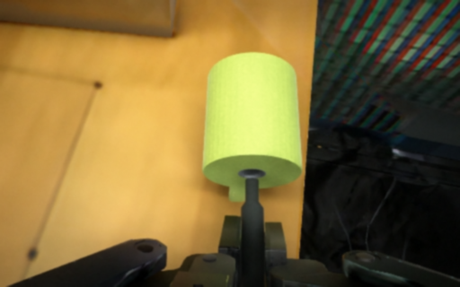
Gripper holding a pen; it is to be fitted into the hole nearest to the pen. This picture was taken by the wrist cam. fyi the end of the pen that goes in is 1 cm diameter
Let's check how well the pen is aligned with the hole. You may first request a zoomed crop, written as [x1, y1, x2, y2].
[190, 140, 310, 260]
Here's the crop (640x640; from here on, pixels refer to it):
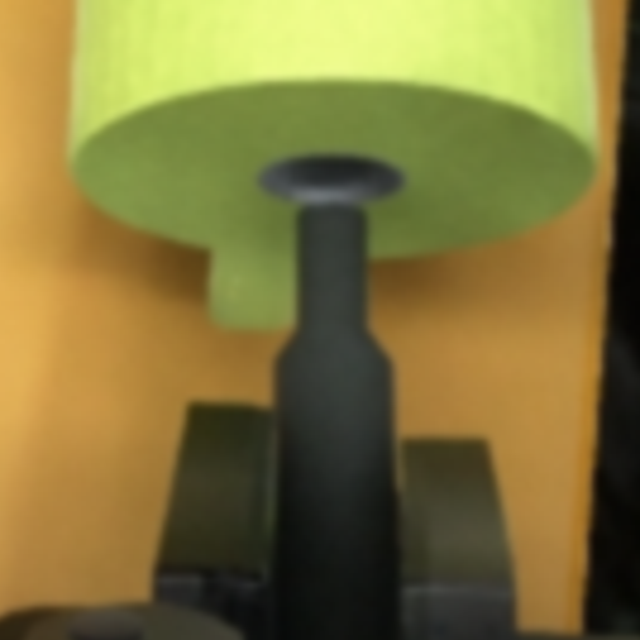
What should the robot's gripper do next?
Shift the pen 2 mm toward the viewer. Then slide it straight in.
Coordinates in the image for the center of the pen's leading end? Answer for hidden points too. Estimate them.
(331, 214)
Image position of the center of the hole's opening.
(331, 180)
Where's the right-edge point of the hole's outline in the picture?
(401, 180)
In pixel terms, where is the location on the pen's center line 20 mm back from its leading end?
(332, 452)
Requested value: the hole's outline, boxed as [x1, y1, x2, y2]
[262, 155, 400, 203]
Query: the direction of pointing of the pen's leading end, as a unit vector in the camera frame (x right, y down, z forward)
[0.02, -0.90, 0.44]
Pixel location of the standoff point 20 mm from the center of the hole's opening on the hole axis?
(332, 418)
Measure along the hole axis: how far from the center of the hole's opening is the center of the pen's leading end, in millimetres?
2 mm
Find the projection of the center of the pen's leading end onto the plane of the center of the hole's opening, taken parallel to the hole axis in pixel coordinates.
(331, 188)
